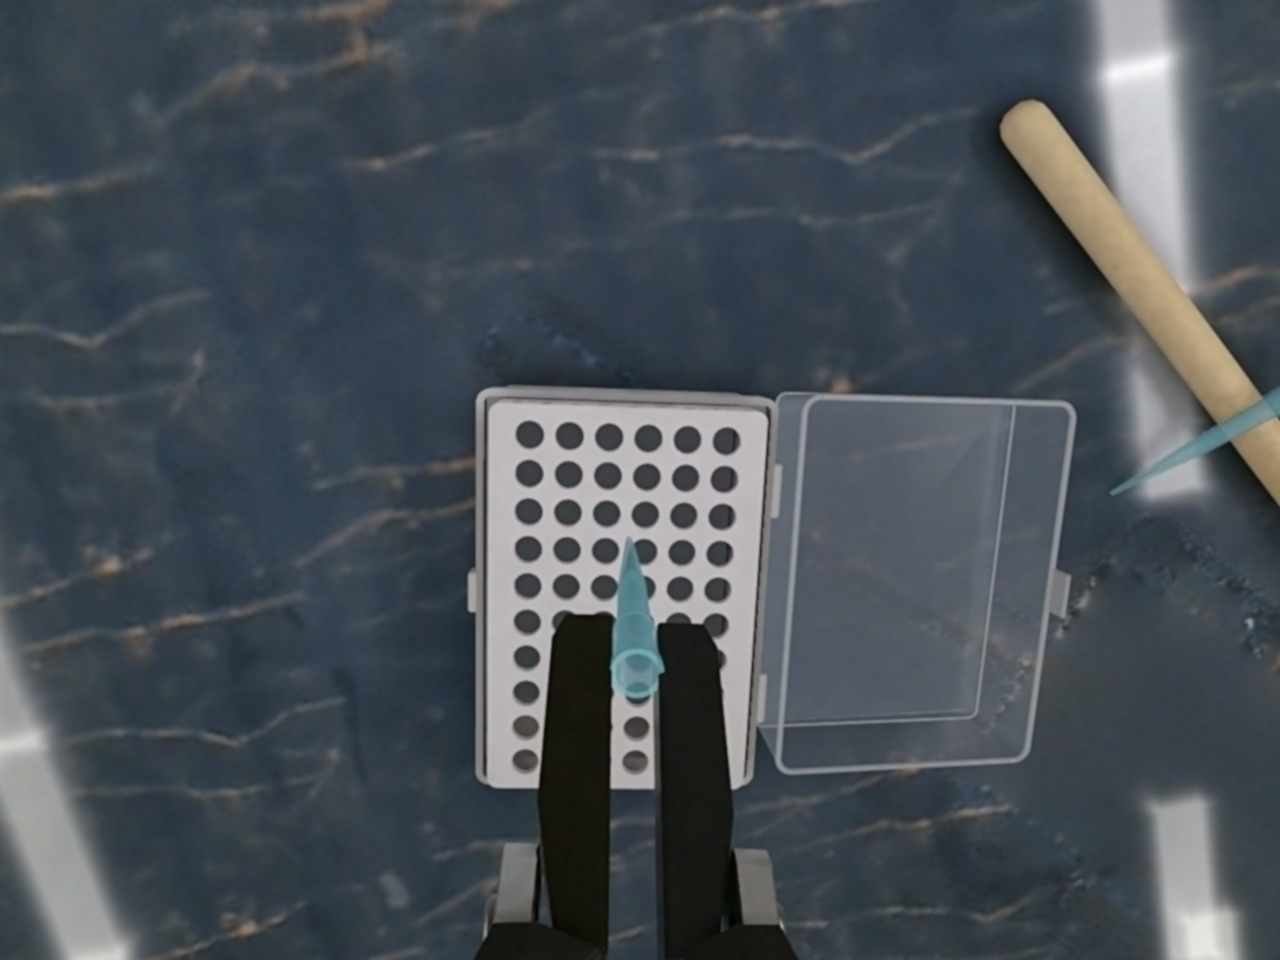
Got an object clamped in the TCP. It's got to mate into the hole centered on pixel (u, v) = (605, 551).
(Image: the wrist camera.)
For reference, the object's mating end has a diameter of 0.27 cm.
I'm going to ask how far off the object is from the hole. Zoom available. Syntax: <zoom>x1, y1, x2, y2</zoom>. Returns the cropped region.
<zoom>550, 440, 680, 570</zoom>
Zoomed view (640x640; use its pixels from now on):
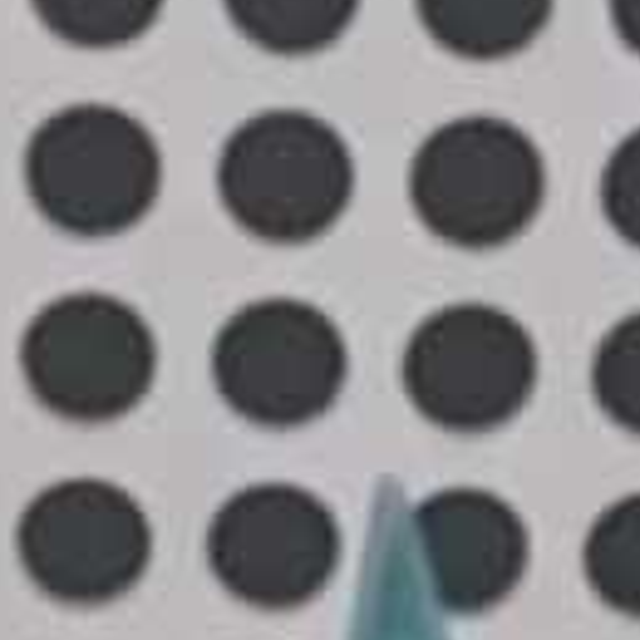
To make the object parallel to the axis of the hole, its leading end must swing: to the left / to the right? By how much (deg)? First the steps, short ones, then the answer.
Leading end at [389, 487]
20 mm back along its center line: [397, 626]
If it were straight, that would be at [404, 594]
The difference has a component of 7.0 px to the left
At about 21.08 px/mm, that's 7.0 / 21.08 = 0.3 mm
Its tail end leans asin(0.3 / 20) = 1° that way, so its leading end points to the right
=> 1° left
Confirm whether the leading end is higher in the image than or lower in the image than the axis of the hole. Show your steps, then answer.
Leading end at [389, 487], hole at [273, 549]
Gap along the axis ≈ 11.6 mm
Pushed straight in, it lands at [381, 434]
Its miss has a component of 113.5 px toward the top of the picture
Scale that way ≈ 17.4 px/mm
Offset = 113.5 / 17.4 = 6.5 mm
=> Higher
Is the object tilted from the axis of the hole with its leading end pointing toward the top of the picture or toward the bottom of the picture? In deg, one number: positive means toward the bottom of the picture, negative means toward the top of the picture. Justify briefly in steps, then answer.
Leading end at [389, 487]
20 mm back along its center line: [397, 626]
If it were straight, that would be at [404, 594]
The difference has a component of 32.1 px toward the bottom of the picture
At about 20.35 px/mm, that's 32.1 / 20.35 = 1.6 mm
Its tail end leans asin(1.6 / 20) = 5° that way, so its leading end points toward the top of the picture
=> -5
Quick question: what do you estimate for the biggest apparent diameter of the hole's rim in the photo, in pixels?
139
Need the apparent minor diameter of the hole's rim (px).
133
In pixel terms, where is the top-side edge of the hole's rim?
[273, 481]
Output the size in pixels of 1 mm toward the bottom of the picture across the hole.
17.3
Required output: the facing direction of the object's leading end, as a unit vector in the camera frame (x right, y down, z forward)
[-0.03, -0.25, 0.97]
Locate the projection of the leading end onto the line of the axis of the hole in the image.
[275, 608]
